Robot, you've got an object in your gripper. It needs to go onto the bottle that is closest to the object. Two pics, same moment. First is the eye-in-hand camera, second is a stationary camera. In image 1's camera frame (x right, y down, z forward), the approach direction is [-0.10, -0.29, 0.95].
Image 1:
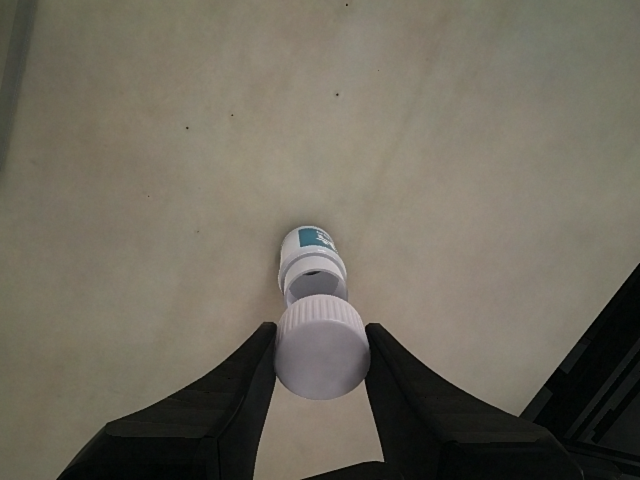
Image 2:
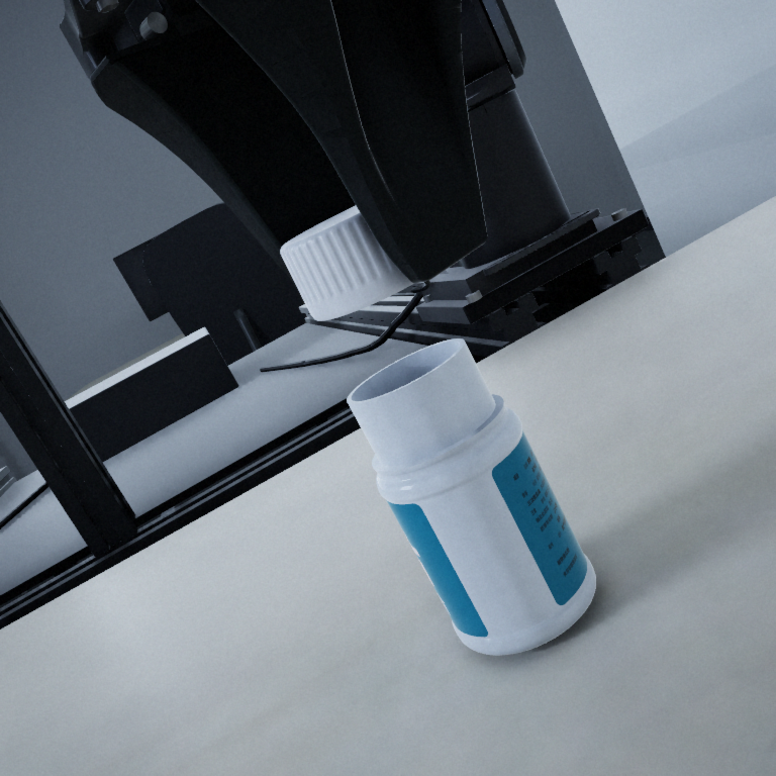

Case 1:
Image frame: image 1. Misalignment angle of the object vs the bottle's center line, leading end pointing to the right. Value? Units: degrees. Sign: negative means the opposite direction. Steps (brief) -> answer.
Leading end at [320, 332]
10 mm back along its center line: [321, 348]
If it were straight, that would be at [323, 348]
The difference has a component of 1.6 px to the left
At about 2.61 px/mm, that's 1.6 / 2.61 = 0.6 mm
Its rear end leans asin(0.6 / 10) = 3° that way, so its leading end points to the right
Answer: 3
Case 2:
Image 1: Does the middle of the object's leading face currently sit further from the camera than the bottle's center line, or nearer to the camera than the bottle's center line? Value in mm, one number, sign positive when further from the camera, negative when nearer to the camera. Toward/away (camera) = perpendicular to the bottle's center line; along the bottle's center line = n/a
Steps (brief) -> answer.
Image 1: leading end at [320, 332], bottle at [316, 298]
Image 2: leading end at [383, 285], bottle at [405, 370]
Let g be the gap along the axis, d the offset away from image 1's camera, and s the offset to the right in image 1
s ≈ -1.1 mm
In image 1 it looks 14.0 mm out along the axis: 0.49 g + 0.87 d + 0.01 s = 14.0
In image 2 it looks 19.7 mm out along the axis: 0.98 g + 0.13 d + 0.15 s = 19.7
Solving: g = 19.6 mm, d = 5.1 mm
Answer: 5.1
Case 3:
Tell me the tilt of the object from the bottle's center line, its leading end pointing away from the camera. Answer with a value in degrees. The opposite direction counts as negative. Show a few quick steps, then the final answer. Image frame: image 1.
If it were straight, the object would be seen about 36° from end-on
It's seen about 34° from end-on
Its rear end leans 36 - 34 = 2° nearer to the camera, so its leading end points further from the camera
Answer: 2
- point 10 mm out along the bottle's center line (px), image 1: [318, 309]
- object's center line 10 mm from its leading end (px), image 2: [364, 245]
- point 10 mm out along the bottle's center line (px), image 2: [385, 332]
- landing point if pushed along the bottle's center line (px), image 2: [421, 359]
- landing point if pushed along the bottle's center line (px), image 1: [316, 308]
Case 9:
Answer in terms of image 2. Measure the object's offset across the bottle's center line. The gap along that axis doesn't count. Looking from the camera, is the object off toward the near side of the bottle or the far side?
Far side
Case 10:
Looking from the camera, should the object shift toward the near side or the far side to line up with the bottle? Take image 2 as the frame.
Near side
